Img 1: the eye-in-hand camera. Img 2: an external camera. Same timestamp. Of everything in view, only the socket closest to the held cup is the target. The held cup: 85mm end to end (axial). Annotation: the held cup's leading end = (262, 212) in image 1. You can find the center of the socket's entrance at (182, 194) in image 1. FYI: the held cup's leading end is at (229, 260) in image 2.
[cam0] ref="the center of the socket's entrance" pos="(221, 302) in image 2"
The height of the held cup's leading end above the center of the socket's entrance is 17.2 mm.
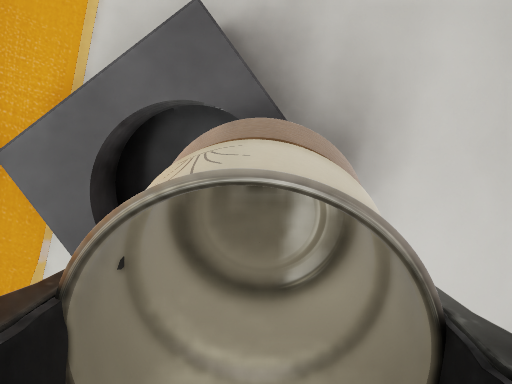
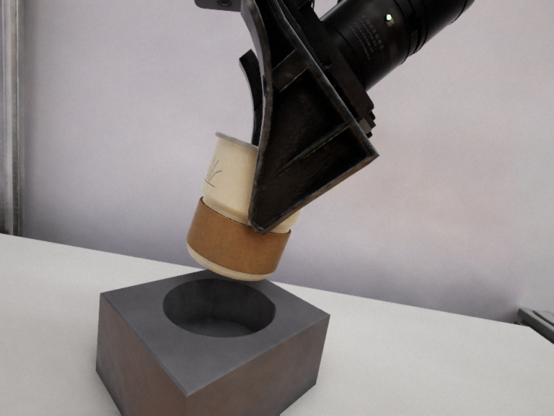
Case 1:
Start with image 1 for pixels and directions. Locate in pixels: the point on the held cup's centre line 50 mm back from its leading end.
(254, 280)

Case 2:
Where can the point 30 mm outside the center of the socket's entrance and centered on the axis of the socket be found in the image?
(167, 205)

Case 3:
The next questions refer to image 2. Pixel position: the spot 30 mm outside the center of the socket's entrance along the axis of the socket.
(227, 259)

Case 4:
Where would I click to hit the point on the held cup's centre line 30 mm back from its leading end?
(243, 223)

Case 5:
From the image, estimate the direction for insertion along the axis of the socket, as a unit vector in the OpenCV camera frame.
[-0.16, 0.97, 0.18]

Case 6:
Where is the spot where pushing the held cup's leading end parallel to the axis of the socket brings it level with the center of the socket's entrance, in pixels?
(226, 282)

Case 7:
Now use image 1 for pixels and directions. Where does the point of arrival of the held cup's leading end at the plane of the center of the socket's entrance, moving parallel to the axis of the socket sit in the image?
(262, 205)

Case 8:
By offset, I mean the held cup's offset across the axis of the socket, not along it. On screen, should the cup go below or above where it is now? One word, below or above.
above

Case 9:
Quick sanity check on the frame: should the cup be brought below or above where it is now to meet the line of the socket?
Above

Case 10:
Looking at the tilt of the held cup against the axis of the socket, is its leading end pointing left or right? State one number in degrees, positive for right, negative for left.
1

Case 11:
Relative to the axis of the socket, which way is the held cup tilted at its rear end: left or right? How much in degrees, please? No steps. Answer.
Left, 1 degree

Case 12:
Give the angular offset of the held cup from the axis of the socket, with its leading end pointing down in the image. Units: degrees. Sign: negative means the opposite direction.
-12

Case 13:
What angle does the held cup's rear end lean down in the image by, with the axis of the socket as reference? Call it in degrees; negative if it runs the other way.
12

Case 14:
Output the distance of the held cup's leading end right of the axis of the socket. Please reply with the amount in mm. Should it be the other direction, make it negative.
30.7

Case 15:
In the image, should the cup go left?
Yes
